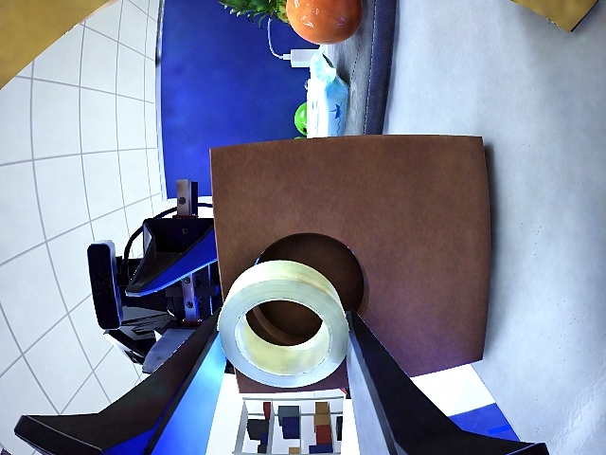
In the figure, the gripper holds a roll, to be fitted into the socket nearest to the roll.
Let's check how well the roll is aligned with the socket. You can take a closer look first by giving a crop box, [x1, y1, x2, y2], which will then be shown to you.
[160, 205, 410, 455]
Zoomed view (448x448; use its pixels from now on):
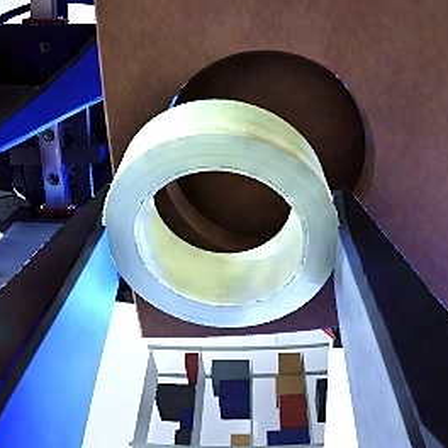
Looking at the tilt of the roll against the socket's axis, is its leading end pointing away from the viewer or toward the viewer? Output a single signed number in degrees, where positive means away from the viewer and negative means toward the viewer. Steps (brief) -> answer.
If it were straight, the roll would be seen about 20° from end-on
It's seen about 30° from end-on
Its back end leans 30 - 20 = 10° away from the viewer, so its leading end points toward the viewer
Answer: -10
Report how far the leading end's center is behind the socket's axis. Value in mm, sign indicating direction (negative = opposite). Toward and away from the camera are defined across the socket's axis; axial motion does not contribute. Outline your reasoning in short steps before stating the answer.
Leading end at (222, 196), socket at (267, 159)
Gap along the axis ≈ 4.4 mm
Pushed straight in, it lands at (223, 189)
Its miss has a component of 32.2 px away from the viewer
Scale that way ≈ 4.22 px/mm
Offset = 32.2 / 4.22 = 7.6 mm
Answer: +7.6
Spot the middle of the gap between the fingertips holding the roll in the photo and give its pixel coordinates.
(226, 211)
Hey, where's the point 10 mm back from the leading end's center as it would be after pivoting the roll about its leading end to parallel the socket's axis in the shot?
(219, 213)
